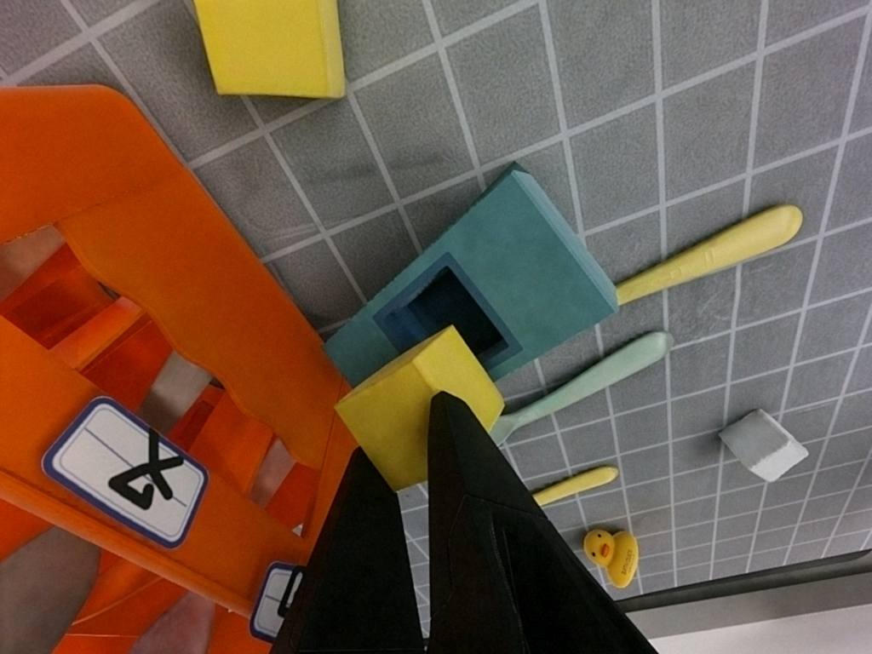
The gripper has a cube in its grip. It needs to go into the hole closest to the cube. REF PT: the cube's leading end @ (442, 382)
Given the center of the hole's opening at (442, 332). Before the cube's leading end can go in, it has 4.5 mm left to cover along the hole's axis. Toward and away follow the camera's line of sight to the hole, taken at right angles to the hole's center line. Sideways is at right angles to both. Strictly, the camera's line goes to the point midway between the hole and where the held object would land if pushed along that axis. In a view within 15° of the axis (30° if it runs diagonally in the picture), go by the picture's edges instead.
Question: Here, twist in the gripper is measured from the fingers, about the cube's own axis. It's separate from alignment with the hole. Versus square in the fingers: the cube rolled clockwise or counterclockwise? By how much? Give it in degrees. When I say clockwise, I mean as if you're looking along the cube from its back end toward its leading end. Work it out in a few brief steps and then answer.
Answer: Across its leading end, its midline runs from (417, 344) to (468, 419)
Square in the fingers, that would run from (413, 347) to (471, 417)
So it's rolled about 6° clockwise
=> 6° clockwise
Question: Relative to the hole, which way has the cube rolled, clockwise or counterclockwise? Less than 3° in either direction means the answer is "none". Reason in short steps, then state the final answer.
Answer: Across its leading end, its midline runs from (417, 344) to (468, 419)
Matched to the hole, that would run from (414, 346) to (470, 418)
So it's rolled about 4° clockwise
=> clockwise
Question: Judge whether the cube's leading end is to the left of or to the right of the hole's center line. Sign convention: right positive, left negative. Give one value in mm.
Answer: 13.3
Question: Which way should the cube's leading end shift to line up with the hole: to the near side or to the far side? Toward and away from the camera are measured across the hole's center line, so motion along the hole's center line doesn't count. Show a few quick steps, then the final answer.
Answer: Leading end at (442, 382), hole at (442, 332)
Gap along the axis ≈ 4.5 mm
Pushed straight in, it lands at (447, 377)
Its miss has a component of 28.7 px to the far side
Scale that way ≈ 2.25 px/mm
Offset = 28.7 / 2.25 = 12.8 mm
=> near side
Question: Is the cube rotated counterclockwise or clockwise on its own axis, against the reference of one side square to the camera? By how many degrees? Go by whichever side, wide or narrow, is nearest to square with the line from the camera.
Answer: 20° clockwise
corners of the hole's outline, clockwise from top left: (382, 319), (447, 263), (510, 346), (437, 391)
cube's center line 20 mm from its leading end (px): (421, 409)
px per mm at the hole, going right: 2.7
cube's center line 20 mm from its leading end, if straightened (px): (420, 409)
